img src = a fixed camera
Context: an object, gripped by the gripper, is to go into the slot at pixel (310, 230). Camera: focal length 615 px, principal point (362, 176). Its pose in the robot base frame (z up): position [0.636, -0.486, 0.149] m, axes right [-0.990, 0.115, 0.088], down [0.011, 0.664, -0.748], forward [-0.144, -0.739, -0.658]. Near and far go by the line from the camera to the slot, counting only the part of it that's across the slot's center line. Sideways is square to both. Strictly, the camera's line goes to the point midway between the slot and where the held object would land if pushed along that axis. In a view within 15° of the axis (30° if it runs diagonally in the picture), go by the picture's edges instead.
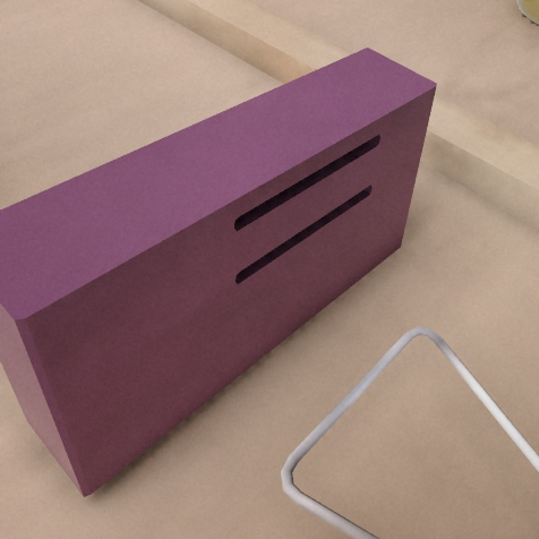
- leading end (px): (351, 388)
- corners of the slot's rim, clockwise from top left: (235, 274), (372, 183), (371, 194), (235, 286)
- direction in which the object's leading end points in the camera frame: [-0.77, -0.48, 0.41]
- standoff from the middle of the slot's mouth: 34 mm
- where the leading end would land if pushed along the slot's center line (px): (232, 284)

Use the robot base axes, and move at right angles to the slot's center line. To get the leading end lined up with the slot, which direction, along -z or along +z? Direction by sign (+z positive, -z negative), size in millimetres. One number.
0

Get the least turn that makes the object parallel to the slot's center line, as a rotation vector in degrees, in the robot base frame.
[1, 1, -3]

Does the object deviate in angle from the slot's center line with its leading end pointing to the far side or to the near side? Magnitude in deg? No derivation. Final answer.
3 degrees to the near side

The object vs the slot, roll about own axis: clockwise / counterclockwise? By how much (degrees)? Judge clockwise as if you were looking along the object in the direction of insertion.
1 degree counterclockwise

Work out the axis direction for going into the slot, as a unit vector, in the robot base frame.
[0.67, -0.74, 0.00]

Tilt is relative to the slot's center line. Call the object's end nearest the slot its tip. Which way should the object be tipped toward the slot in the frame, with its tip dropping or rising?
rising

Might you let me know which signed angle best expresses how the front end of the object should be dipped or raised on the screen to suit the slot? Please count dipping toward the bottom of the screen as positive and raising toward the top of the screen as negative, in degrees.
-2°

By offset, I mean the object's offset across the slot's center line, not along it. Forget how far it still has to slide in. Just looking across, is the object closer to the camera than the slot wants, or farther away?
closer

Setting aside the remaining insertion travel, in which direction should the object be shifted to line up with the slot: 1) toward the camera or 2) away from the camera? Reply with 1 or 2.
2

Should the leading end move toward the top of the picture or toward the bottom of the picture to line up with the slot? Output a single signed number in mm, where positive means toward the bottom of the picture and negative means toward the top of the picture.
-20
